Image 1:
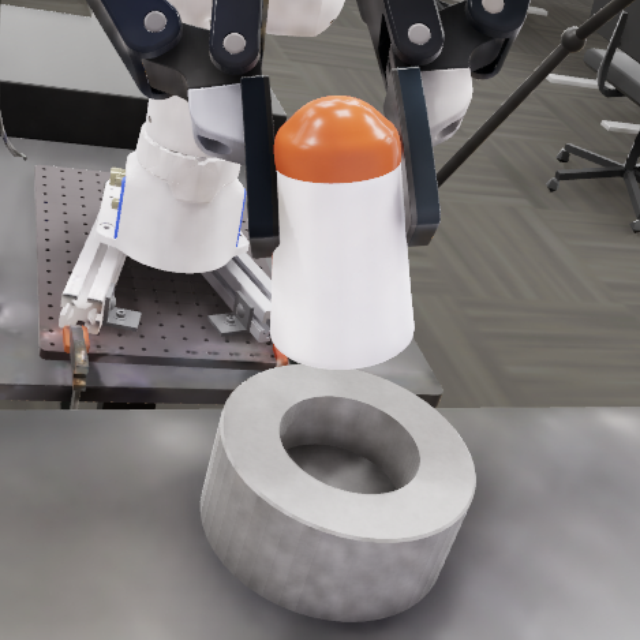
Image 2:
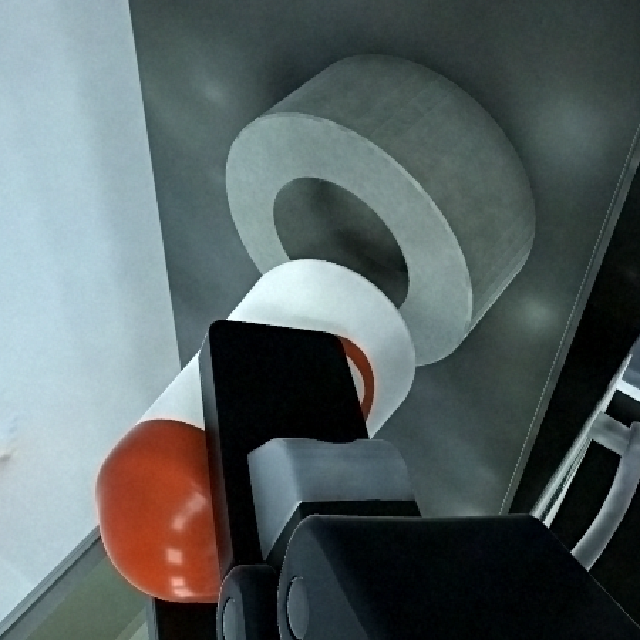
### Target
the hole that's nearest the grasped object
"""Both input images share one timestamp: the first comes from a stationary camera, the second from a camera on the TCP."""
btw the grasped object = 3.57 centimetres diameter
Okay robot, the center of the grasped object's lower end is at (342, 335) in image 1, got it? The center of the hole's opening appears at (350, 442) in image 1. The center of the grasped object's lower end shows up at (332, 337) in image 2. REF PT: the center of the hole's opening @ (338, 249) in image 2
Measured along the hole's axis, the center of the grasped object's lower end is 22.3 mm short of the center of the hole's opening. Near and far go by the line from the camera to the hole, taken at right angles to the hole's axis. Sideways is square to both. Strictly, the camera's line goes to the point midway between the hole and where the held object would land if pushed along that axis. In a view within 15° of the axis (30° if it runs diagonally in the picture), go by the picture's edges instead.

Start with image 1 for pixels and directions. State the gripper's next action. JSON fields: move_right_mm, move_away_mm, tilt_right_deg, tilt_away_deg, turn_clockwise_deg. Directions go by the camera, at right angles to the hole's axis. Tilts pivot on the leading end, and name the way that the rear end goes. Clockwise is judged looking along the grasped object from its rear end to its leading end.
{"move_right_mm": 10.2, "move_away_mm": -11.4, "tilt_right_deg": 16, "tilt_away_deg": -1, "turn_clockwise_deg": 0}
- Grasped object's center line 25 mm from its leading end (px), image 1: (339, 244)
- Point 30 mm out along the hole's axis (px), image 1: (382, 346)
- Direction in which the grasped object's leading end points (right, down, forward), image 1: [0.04, 0.88, 0.47]
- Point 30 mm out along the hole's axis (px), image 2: (247, 335)
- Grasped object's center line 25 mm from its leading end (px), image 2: (267, 415)
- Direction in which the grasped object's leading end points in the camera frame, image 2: [0.42, -0.43, 0.80]
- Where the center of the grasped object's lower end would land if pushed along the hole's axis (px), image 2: (396, 271)
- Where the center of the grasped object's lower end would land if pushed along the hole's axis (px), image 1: (320, 404)
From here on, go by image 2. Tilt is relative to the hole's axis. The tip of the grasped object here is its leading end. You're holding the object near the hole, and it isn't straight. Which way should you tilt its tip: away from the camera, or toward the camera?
toward
